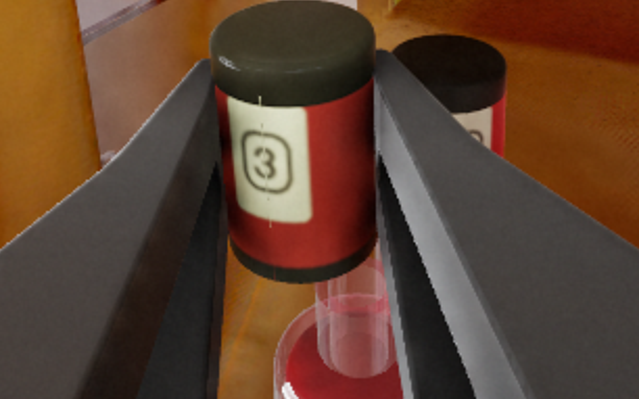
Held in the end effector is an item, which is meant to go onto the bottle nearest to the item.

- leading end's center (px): (303, 229)
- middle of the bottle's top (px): (356, 284)
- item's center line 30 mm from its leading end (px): (292, 40)
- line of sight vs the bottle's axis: 48°
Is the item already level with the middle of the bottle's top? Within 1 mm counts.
no
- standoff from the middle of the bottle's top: 13.8 mm
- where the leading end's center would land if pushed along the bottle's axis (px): (308, 306)
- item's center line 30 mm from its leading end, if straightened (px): (292, 40)
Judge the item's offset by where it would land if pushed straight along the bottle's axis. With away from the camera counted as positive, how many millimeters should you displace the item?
4.1 mm
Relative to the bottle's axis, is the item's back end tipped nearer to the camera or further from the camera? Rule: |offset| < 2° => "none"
none
